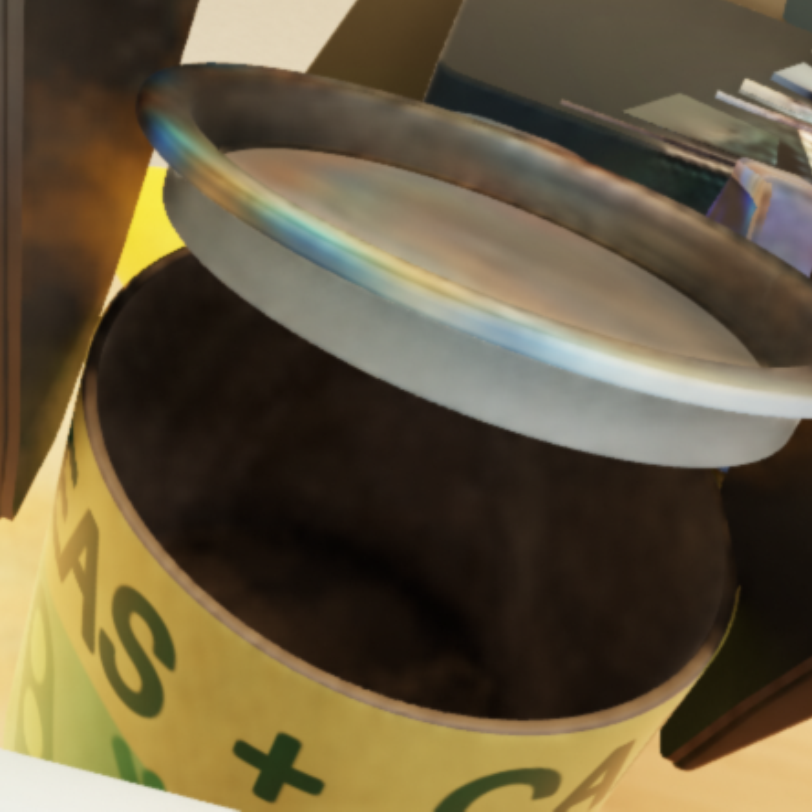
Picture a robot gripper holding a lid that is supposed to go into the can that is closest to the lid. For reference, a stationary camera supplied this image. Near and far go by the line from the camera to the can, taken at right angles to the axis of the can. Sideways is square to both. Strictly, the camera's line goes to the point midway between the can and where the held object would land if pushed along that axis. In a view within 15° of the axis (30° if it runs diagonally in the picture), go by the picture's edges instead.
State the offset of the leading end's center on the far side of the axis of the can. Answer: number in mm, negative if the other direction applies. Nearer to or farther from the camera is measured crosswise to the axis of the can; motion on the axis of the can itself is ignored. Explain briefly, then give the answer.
Leading end at [471, 280], can at [418, 420]
Gap along the axis ≈ 15.4 mm
Pushed straight in, it lands at [416, 402]
Its miss has a component of 15.4 px away from the camera
Scale that way ≈ 6.29 px/mm
Offset = 15.4 / 6.29 = 2.4 mm
Answer: 2.4
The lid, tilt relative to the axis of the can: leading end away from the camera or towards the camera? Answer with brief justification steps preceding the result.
If it were straight, the lid would be seen about 59° from end-on
It's seen about 73° from end-on
Its back end leans 73 - 59 = 14° away from the camera, so its leading end points towards the camera
Answer: Towards
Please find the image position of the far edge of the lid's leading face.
[504, 213]
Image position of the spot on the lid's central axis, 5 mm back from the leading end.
[490, 231]
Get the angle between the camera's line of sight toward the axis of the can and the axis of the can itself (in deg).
52 degrees
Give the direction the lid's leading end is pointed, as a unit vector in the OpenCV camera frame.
[-0.31, 0.90, 0.30]
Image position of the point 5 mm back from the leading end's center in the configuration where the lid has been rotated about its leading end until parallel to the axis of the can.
[490, 236]
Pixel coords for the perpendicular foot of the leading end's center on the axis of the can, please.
[473, 296]
